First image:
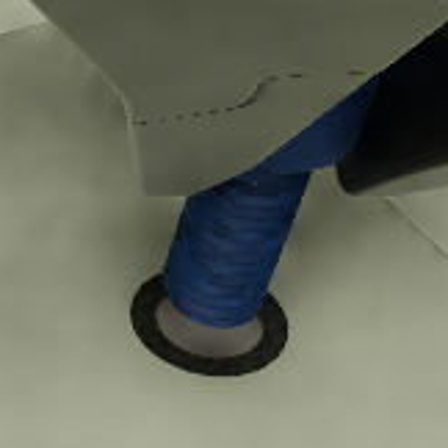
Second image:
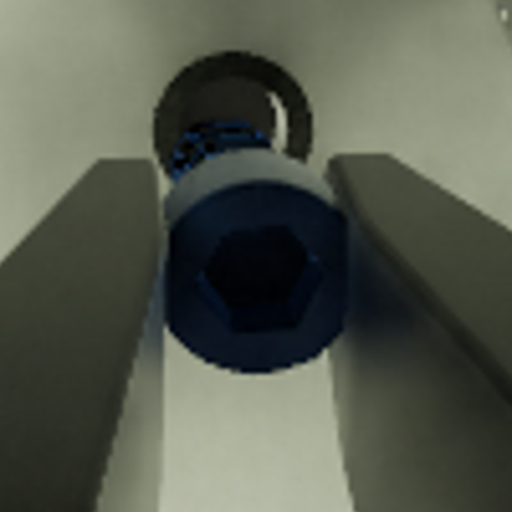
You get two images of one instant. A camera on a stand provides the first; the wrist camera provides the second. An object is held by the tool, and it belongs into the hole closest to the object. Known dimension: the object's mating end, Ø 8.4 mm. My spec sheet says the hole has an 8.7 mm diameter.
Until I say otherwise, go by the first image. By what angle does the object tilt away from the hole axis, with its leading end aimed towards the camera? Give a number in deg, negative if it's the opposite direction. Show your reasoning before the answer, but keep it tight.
If it were straight, the object would be seen about 48° from end-on
It's seen about 42° from end-on
Its back end leans 48 - 42 = 6° nearer to the camera, so its leading end points further from the camera
Final answer: -6
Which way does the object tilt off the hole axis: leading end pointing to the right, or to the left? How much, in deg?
left, 4°
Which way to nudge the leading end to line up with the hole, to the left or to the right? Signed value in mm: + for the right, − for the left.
0.4
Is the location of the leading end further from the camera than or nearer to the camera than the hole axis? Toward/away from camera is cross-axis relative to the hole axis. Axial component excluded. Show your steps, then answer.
Leading end at (212, 289), hole at (210, 319)
Gap along the axis ≈ 5.6 mm
Pushed straight in, it lands at (200, 338)
Its miss has a component of 20.4 px nearer to the camera
Scale that way ≈ 8.39 px/mm
Offset = 20.4 / 8.39 = 2.4 mm
Final answer: nearer
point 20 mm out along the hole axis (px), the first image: (252, 134)
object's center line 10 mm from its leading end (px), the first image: (239, 206)
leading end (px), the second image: (221, 166)
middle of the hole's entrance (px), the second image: (233, 131)
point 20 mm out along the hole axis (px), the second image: (250, 160)
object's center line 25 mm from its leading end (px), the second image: (251, 259)
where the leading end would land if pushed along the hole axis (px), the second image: (217, 158)
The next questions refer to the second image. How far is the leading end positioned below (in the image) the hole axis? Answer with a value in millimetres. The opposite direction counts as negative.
2.1
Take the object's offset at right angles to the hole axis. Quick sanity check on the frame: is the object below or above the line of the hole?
Below
